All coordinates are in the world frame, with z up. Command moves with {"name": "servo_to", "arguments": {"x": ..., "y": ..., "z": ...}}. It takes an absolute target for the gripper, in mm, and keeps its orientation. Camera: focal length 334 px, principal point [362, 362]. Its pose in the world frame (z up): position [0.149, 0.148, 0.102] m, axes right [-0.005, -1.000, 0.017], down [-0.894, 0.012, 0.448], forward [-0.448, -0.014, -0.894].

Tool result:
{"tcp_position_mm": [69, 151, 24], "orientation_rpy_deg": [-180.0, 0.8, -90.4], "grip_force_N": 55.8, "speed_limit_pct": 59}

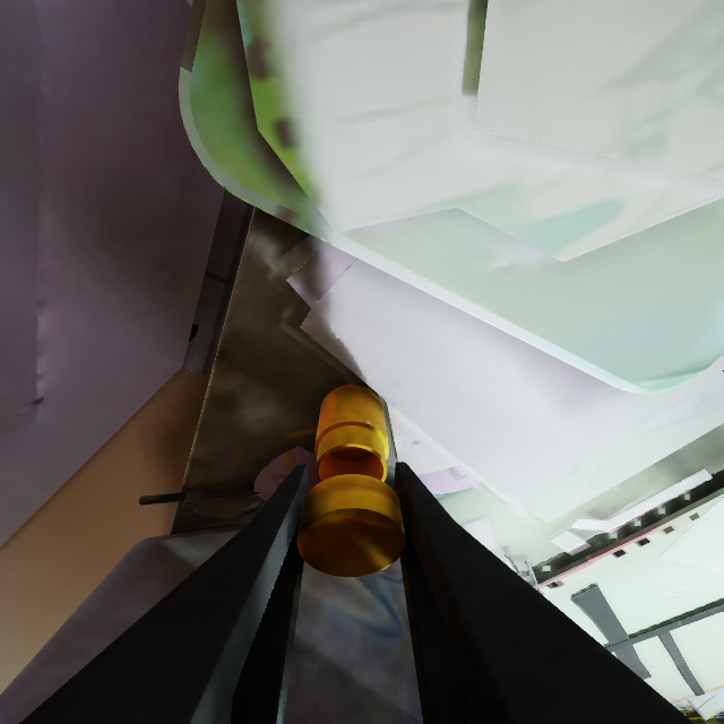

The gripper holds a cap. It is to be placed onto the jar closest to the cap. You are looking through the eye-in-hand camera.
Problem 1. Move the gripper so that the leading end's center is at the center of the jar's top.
{"name": "servo_to", "arguments": {"x": 67, "y": 151, "z": 7}}
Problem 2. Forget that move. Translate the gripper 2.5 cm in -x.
{"name": "servo_to", "arguments": {"x": 44, "y": 151, "z": 24}}
